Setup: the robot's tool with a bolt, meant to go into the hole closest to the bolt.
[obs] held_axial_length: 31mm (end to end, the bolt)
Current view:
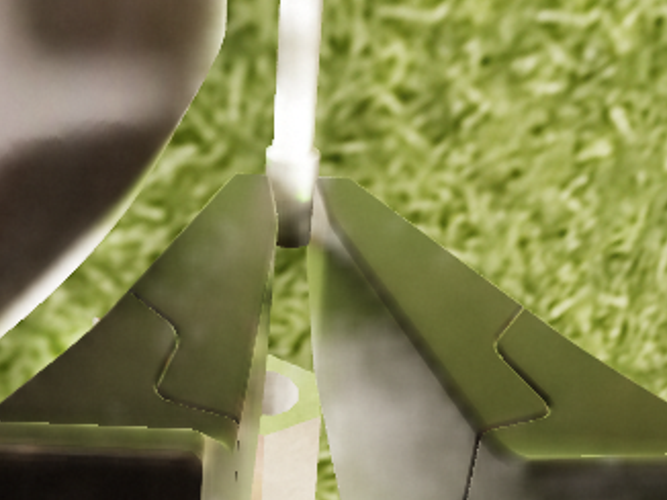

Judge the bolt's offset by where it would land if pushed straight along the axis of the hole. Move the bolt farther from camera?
Yes
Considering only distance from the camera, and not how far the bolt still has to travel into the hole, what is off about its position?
It is too close to the camera
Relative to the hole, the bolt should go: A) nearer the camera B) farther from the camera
B
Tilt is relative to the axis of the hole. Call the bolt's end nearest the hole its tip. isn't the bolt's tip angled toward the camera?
yes
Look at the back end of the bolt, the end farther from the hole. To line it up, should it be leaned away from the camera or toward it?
Toward it
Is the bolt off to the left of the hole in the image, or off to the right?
It's off to the right.
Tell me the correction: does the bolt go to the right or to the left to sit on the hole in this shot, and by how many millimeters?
To the left, 2 millimeters
